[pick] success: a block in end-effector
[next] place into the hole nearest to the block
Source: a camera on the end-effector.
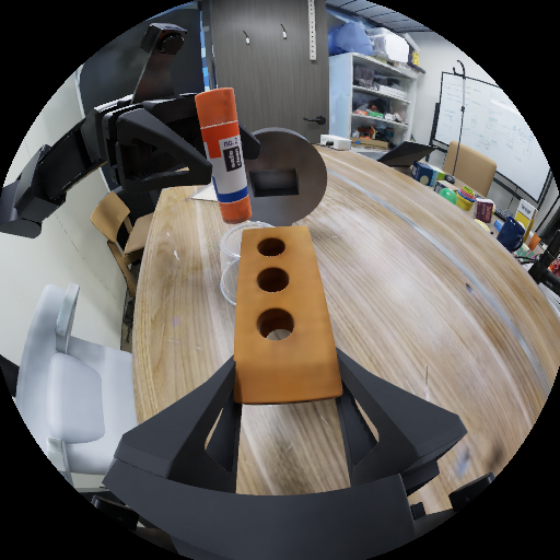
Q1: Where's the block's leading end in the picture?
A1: (277, 240)
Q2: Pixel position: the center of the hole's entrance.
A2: (274, 182)
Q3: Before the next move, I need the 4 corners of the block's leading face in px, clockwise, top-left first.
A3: (242, 228), (310, 224), (307, 252), (247, 255)
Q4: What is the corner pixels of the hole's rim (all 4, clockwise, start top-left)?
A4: (248, 171), (299, 168), (299, 194), (252, 197)
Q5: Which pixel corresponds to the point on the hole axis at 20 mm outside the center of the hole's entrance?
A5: (275, 189)
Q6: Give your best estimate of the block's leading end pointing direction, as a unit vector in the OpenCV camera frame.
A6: [-0.05, -0.80, 0.60]
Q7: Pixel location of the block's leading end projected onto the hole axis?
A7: (276, 227)
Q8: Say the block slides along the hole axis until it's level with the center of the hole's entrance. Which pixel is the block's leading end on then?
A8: (275, 193)
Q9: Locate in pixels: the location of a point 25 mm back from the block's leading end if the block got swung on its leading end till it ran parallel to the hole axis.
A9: (278, 262)
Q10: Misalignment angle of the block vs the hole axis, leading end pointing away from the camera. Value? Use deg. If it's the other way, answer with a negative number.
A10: -4
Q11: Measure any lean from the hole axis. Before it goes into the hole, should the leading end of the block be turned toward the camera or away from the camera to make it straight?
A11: away
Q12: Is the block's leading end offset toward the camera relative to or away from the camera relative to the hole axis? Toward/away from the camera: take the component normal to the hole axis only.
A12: Away
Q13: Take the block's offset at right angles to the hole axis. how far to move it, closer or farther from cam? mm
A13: closer, 13.2 mm
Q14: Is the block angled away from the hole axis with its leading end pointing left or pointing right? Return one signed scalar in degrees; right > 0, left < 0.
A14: -1
